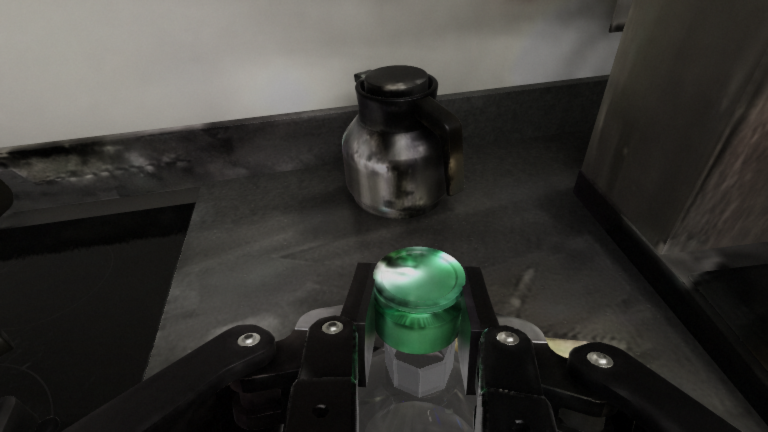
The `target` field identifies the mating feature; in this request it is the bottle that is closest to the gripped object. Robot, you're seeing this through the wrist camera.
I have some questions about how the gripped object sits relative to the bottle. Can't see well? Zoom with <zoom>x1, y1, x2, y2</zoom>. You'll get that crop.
<zoom>330, 230, 510, 410</zoom>
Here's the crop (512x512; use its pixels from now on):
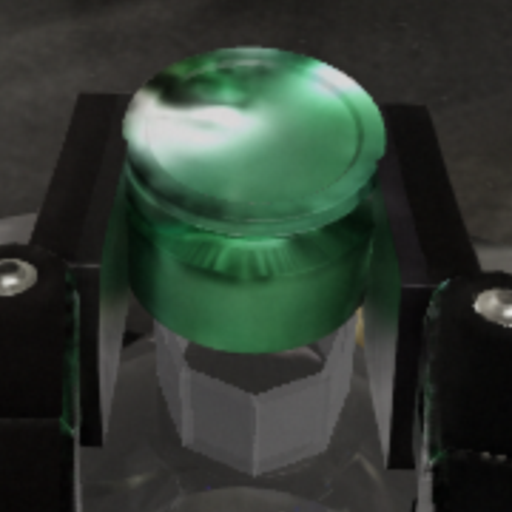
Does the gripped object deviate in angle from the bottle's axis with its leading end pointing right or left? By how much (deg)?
Left, 1°
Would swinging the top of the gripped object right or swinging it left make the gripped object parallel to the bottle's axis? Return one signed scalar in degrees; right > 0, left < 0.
-1
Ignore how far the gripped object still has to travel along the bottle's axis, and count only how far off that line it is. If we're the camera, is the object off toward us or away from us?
away from us
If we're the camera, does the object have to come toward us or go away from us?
toward us
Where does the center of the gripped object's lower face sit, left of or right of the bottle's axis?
Left
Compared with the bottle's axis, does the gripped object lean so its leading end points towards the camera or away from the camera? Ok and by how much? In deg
Towards, 6°
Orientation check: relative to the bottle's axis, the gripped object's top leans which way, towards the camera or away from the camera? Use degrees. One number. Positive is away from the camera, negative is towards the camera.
6
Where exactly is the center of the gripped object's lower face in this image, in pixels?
(247, 251)
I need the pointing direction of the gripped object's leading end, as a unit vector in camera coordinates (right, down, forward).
[0.02, 0.84, 0.54]
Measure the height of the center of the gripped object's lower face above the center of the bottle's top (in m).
0.0096 m
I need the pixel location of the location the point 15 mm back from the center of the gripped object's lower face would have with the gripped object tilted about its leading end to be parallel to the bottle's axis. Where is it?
(248, 168)
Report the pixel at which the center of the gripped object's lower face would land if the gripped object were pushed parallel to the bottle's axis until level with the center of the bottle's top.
(246, 298)
